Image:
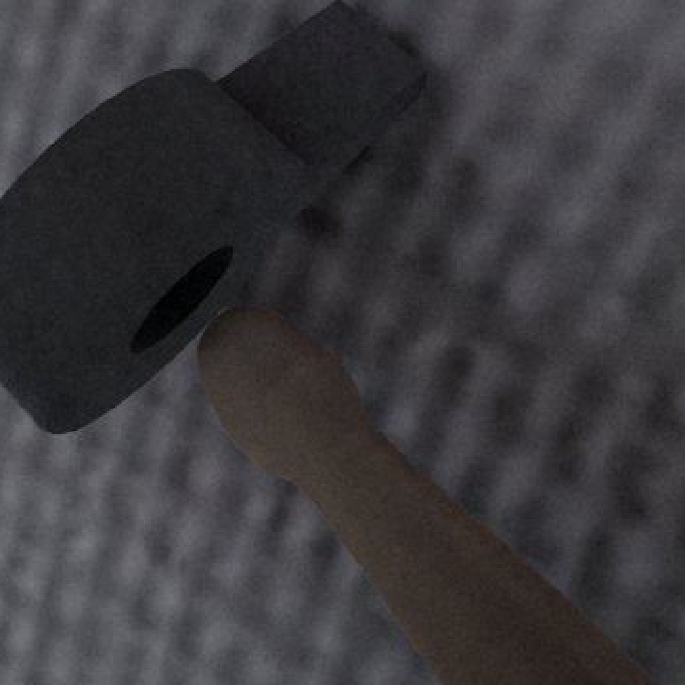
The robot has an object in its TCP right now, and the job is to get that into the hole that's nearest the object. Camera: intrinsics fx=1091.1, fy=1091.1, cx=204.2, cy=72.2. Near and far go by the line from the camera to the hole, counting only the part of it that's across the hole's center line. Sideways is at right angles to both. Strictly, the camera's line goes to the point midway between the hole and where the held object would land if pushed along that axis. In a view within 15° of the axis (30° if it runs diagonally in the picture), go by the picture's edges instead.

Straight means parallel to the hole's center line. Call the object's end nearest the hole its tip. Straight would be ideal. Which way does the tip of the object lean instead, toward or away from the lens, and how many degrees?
Away from the lens, 2.8°
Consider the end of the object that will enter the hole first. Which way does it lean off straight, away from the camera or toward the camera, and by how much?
Away from the camera, 2.8°
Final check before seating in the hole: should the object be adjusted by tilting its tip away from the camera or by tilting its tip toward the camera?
It should be adjusted by tilting its tip 2.8° toward the camera.
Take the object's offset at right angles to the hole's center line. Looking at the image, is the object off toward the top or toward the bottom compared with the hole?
It's off toward the top of the image.
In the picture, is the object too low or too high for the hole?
It's too high in the picture.
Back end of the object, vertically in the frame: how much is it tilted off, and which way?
3.3°, down
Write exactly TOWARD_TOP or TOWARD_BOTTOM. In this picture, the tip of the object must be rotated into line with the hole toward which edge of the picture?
TOWARD_BOTTOM
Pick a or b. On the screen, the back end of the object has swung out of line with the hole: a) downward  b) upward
a
